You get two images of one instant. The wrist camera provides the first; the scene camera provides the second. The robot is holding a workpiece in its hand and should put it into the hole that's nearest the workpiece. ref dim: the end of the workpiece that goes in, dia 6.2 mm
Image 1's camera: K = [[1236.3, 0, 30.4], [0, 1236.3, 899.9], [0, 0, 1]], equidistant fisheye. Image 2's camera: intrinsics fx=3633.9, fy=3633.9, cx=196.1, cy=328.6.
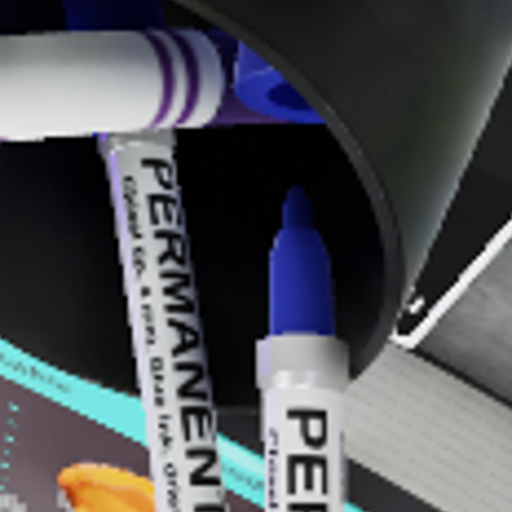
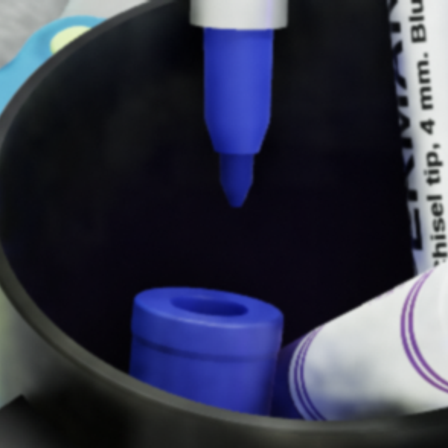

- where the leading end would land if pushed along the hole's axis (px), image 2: [224, 305]
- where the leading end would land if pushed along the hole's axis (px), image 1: [301, 104]
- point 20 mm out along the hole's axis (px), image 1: [295, 230]
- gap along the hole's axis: 12.9 mm
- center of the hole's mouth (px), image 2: [209, 305]
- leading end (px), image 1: [296, 187]
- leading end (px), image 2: [235, 206]
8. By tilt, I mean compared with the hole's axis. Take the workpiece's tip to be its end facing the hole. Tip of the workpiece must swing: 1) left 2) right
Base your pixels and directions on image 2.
1
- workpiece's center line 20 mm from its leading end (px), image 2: [239, 48]
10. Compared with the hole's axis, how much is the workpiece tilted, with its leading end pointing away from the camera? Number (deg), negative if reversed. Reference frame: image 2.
-2.6
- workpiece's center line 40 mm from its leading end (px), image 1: [303, 470]
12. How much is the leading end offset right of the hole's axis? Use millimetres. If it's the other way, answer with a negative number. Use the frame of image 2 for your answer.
1.9
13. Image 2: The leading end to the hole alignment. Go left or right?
left
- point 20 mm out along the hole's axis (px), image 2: [227, 151]
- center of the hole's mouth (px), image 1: [304, 97]
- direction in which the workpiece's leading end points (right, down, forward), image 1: [0.00, -0.98, -0.19]
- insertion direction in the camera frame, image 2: [-0.11, 0.97, 0.24]
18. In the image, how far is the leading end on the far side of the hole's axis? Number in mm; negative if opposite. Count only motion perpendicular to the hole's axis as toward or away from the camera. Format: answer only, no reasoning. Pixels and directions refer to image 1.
2.4
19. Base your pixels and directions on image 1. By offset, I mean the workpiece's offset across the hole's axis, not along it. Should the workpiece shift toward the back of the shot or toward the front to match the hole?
Toward the front
